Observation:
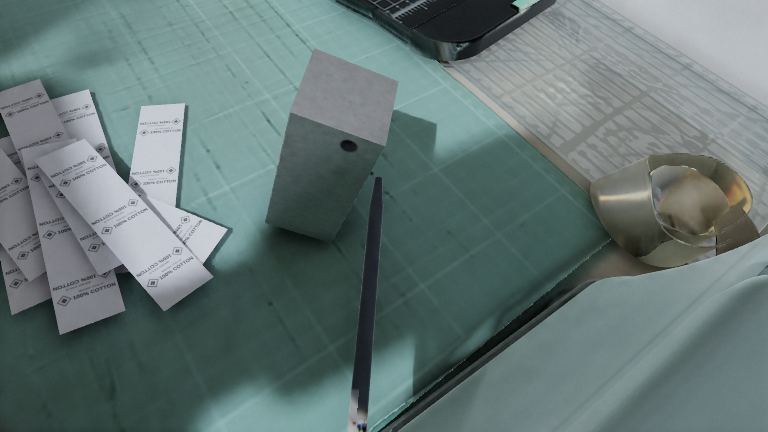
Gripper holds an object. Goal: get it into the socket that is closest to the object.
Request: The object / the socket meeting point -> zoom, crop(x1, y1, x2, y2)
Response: crop(310, 100, 470, 260)
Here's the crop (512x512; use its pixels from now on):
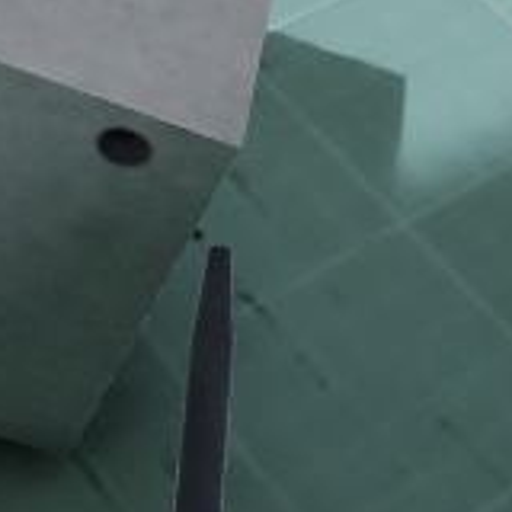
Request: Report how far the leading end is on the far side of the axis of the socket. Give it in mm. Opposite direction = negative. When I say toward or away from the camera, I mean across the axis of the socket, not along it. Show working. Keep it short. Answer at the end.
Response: Leading end at (219, 252), socket at (123, 147)
Gap along the axis ≈ 8.2 mm
Pushed straight in, it lands at (231, 194)
Its miss has a component of 20.0 px farther from the camera
Scale that way ≈ 5.95 px/mm
Offset = 20.0 / 5.95 = 3.4 mm
=> 3.4
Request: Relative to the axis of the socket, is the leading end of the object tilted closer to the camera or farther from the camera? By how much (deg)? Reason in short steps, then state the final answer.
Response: If it were straight, the object would be seen about 53° from end-on
It's seen about 54° from end-on
Its back end leans 54 - 53 = 1° farther from the camera, so its leading end points closer to the camera
=> Closer, 1°
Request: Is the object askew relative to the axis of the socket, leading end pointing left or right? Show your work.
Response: Leading end at (219, 252)
20 mm back along its center line: (206, 415)
If it were straight, that would be at (187, 410)
The difference has a component of 19.2 px right
At about 10.04 px/mm, that's 19.2 / 10.04 = 1.9 mm
Its back end leans asin(1.9 / 20) = 5° that way, so its leading end points left
=> Left
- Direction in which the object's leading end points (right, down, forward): [0.06, -0.85, 0.52]
